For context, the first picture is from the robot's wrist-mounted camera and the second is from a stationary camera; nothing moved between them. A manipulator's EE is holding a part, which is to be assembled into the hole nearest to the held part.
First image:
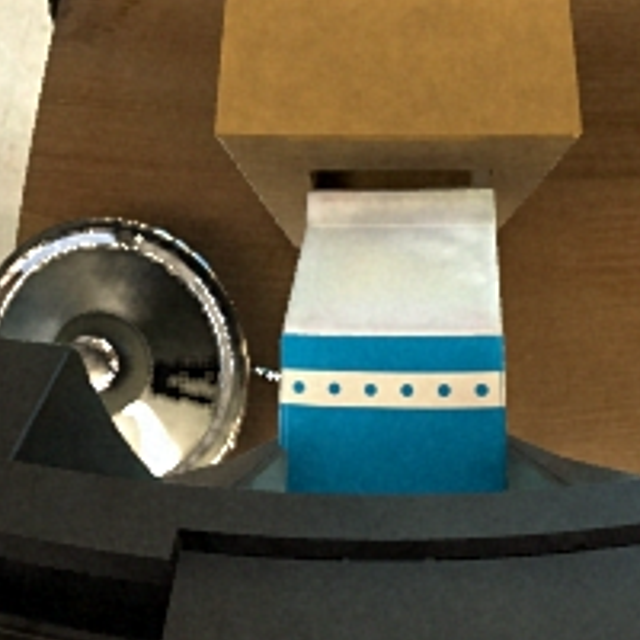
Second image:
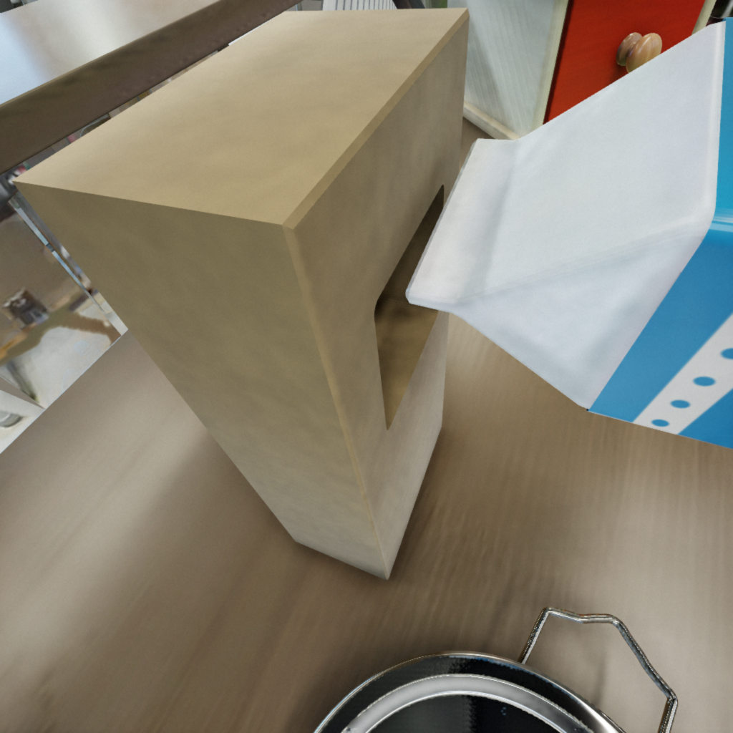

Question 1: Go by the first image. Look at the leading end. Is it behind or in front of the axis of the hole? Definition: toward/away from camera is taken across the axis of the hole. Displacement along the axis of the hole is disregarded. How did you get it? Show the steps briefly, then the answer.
The first image: leading end at (399, 188), hole at (397, 189)
The second image: leading end at (441, 212), hole at (414, 312)
Let g be the gap along the axis, d the offset away from the first image's camera, and s the offset to the right in the first image
s ≈ 0.5 mm
In the first image it looks -0.2 mm out along the axis: 0.98 g + 0.21 d = -0.2
In the second image it looks -17.1 mm across the axis (down is positive): 0.67 d - 0.74 s = -17.1
Solving: g = 5.1 mm, d = -25.0 mm
So: In front
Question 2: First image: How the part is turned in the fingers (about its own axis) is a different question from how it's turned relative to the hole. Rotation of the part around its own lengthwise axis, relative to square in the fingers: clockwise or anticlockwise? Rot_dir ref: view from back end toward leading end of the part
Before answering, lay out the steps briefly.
Across its leading end, its midline runs from (309, 190) to (492, 185)
Square in the fingers, that would run from (307, 188) to (491, 187)
So it's rolled about 8° anticlockwise
So: Anticlockwise
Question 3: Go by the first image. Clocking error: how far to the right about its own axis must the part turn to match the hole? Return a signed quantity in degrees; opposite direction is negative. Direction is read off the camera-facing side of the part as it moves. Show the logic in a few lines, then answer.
Across its leading end, its midline runs from (309, 190) to (492, 185)
Matched to the hole, that would run from (307, 187) to (491, 187)
So it's rolled about 8° to the left
So: +8
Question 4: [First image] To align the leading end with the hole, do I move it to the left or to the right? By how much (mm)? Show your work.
Leading end at (399, 188), hole at (397, 189)
Gap along the axis ≈ 5.2 mm
Pushed straight in, it lands at (399, 163)
Its miss has a component of 2.1 px to the right
Scale that way ≈ 4.55 px/mm
Offset = 2.1 / 4.55 = 0.5 mm
So: 0.5 mm left
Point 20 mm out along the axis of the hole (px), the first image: (398, 273)
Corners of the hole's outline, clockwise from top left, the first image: (304, 169), (494, 169), (473, 204), (318, 204)
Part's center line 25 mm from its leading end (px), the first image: (400, 311)
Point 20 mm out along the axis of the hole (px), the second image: (508, 332)
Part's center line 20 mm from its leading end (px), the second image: (569, 230)
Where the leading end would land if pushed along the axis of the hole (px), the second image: (412, 208)
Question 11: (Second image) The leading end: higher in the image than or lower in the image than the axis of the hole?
Higher
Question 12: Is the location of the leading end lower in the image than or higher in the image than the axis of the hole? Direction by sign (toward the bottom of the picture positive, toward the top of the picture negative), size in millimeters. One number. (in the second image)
-19.0
